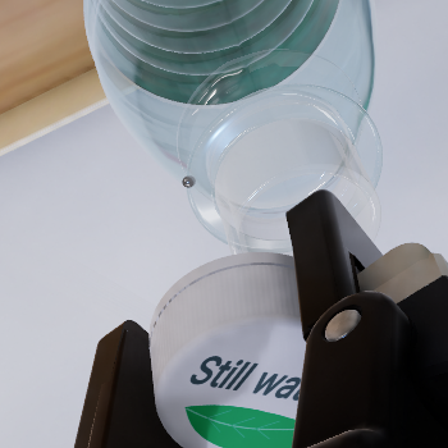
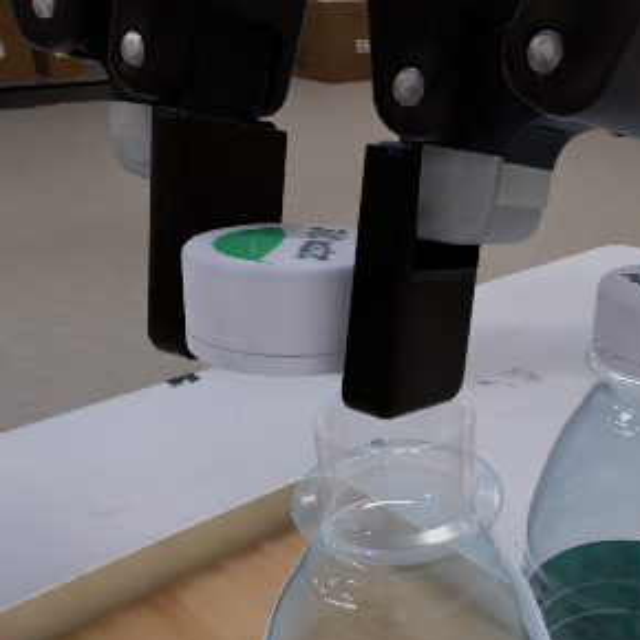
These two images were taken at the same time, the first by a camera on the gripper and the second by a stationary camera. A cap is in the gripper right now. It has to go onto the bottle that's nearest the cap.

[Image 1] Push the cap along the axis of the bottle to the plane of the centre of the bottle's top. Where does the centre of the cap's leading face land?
(240, 292)
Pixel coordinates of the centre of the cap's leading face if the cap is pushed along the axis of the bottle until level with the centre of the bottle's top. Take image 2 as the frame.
(305, 394)
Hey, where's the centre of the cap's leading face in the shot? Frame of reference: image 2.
(300, 340)
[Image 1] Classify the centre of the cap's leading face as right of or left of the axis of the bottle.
Left
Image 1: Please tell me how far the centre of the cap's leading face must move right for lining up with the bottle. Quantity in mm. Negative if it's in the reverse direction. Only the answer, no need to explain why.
+13
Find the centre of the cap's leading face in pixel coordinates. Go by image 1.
(250, 332)
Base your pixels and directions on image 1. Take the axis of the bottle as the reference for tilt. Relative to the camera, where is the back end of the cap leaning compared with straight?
Toward the camera
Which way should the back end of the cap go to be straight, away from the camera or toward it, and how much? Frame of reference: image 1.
Away from the camera, 5 degrees.
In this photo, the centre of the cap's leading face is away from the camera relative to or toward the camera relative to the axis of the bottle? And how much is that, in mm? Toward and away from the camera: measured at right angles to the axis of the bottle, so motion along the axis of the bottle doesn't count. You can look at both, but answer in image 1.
Away, 9 mm
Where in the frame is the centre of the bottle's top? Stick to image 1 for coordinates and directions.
(306, 231)
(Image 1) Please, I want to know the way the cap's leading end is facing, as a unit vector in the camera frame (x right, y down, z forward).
[-0.07, -0.62, 0.78]
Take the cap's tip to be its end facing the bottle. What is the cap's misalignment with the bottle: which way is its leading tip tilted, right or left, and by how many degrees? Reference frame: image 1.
Right, 3 degrees
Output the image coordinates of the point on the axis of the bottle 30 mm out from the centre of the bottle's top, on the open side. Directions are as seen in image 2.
(386, 226)
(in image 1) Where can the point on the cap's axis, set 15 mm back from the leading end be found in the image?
(261, 398)
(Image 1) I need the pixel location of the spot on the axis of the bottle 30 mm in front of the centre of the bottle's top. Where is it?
(356, 365)
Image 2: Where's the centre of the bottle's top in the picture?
(395, 411)
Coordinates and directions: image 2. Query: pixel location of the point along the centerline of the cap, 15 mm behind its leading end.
(295, 245)
